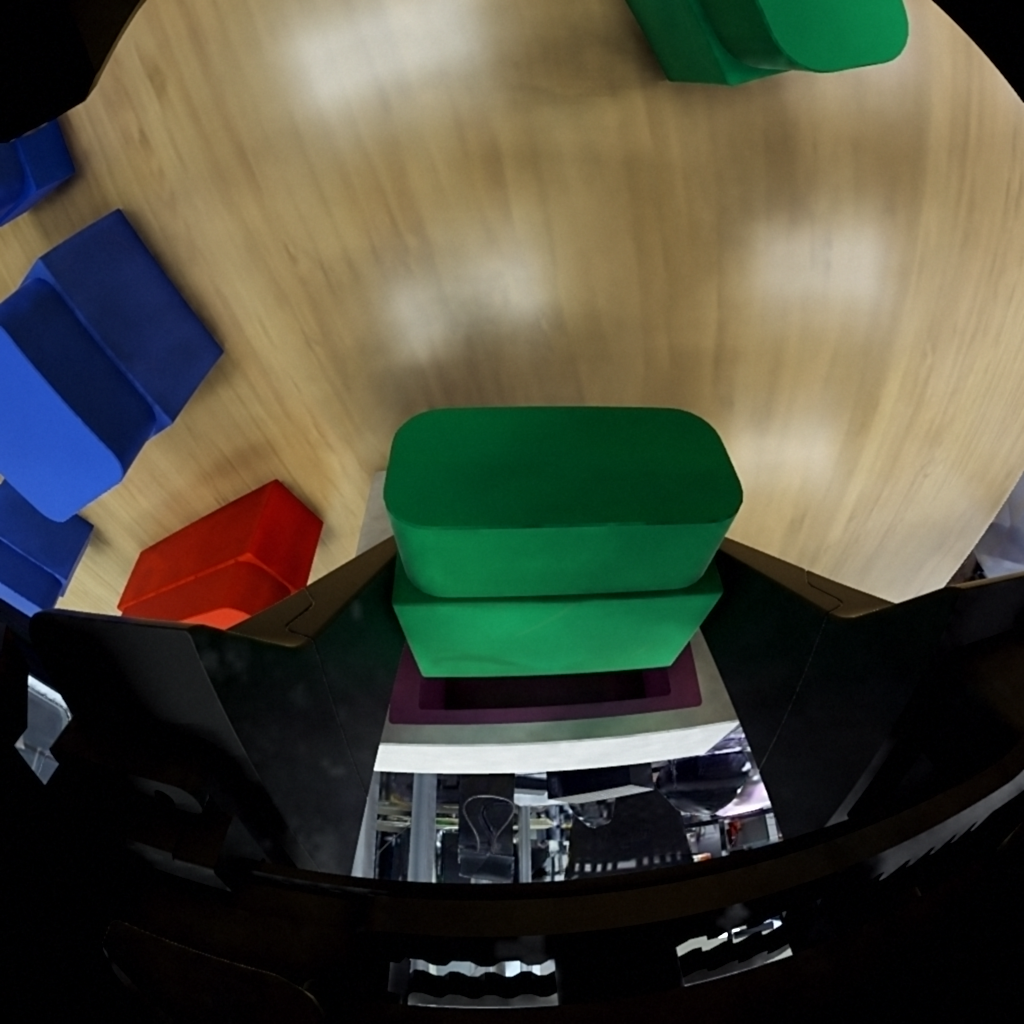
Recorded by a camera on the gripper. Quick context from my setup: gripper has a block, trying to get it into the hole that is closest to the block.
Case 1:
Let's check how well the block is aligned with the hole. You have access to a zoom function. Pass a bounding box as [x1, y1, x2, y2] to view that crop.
[240, 270, 730, 760]
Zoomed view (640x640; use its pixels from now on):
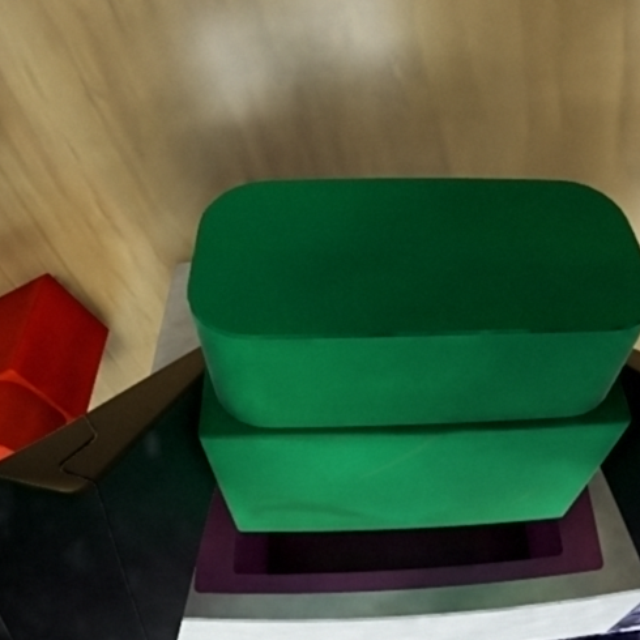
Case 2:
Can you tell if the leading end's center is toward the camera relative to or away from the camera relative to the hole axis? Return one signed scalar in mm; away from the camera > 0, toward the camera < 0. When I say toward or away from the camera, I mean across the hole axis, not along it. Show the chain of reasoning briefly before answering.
Leading end at (399, 455), hole at (394, 492)
Gap along the axis ≈ 9.4 mm
Pushed straight in, it lands at (400, 476)
Its miss has a component of 15.2 px away from the camera
Scale that way ≈ 4.23 px/mm
Offset = 15.2 / 4.23 = 3.6 mm
Final answer: +3.6
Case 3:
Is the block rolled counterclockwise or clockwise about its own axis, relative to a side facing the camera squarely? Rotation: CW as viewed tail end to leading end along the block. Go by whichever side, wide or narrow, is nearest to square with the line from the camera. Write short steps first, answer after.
Across its leading end, its midline runs from (241, 458) to (550, 447)
Square to the camera, that would run from (246, 431) to (553, 474)
So it's rolled about 11° counterclockwise
Final answer: counterclockwise
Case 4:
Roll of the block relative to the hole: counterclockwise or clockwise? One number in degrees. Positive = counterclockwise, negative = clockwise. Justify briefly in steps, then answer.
Across its leading end, its midline runs from (241, 458) to (550, 447)
Matched to the hole, that would run from (241, 456) to (550, 449)
So it's rolled about 1° counterclockwise
Final answer: +1
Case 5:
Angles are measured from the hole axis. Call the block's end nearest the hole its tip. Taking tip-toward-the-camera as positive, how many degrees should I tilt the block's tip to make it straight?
2 degrees
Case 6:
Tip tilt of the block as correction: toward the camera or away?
As correction, the tip should be tilted 2° toward the camera.
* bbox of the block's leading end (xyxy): [237, 384, 564, 531]
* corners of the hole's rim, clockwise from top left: (244, 428), (536, 410), (563, 555), (232, 574)
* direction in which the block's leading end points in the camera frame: [-0.01, 0.63, 0.78]
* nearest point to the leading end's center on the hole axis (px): (393, 471)
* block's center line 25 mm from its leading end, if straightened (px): (396, 384)
